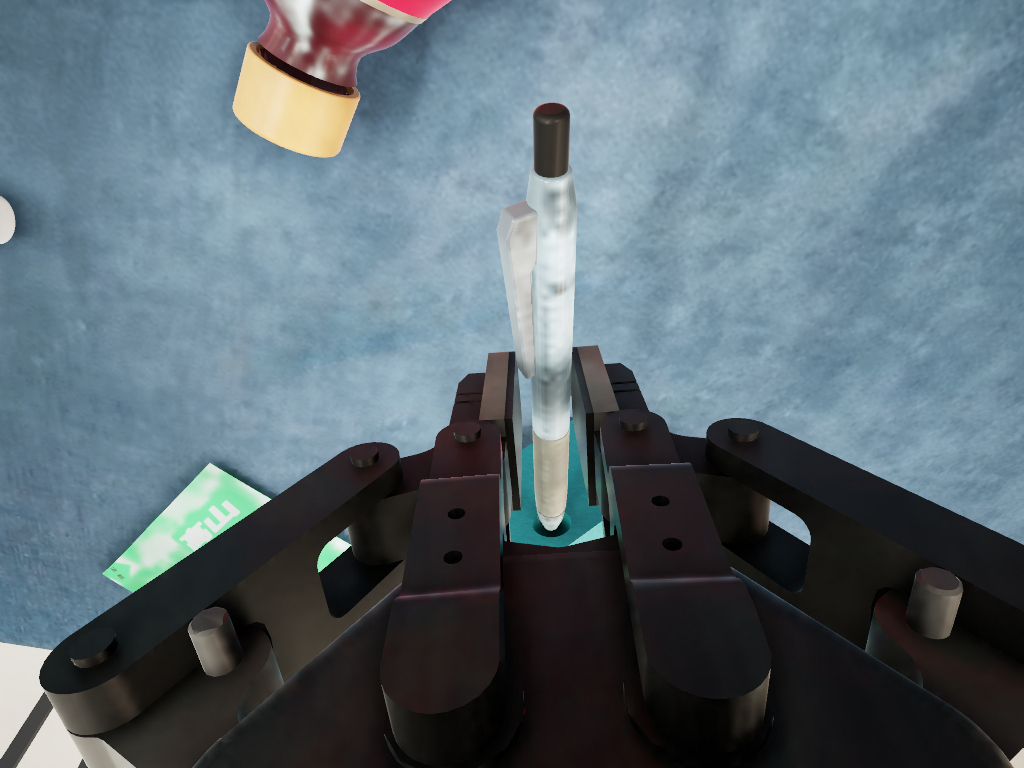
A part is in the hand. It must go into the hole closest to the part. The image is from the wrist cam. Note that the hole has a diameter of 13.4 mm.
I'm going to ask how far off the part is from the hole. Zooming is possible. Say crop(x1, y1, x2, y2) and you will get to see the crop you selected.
crop(480, 400, 640, 560)
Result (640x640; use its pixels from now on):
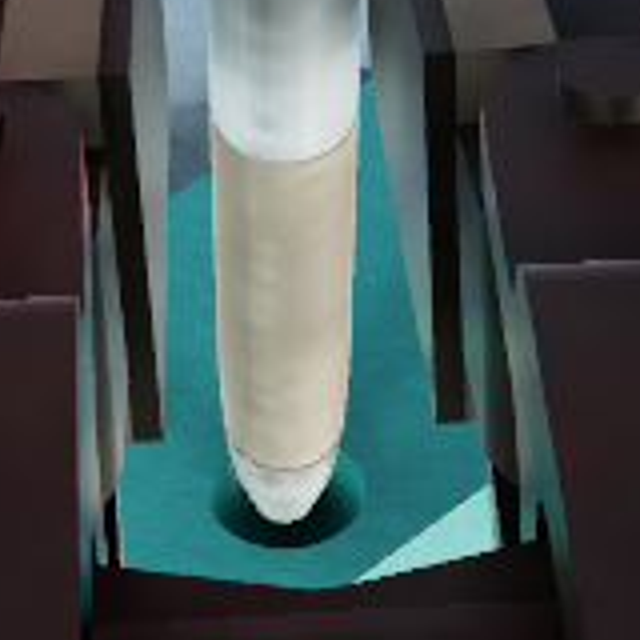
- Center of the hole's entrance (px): (286, 490)
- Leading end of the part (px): (283, 499)
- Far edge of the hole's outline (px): (282, 435)
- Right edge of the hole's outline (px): (365, 486)
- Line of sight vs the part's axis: 29 degrees
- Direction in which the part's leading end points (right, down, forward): [0.04, 0.65, 0.76]
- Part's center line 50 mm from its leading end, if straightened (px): (251, 9)
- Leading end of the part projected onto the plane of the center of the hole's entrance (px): (284, 515)

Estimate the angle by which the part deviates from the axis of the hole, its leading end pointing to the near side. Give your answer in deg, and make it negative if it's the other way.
-16

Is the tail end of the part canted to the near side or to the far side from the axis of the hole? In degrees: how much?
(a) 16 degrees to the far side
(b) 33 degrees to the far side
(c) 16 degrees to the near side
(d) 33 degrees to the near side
c

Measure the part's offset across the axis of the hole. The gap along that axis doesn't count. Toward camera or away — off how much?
2.8 mm toward the camera.

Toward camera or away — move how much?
2.8 mm away from the camera.

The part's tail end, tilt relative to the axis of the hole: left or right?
Right

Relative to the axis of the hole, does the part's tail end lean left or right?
Right

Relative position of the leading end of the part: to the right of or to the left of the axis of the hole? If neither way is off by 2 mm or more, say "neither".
neither
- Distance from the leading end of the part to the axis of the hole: 2.8 mm
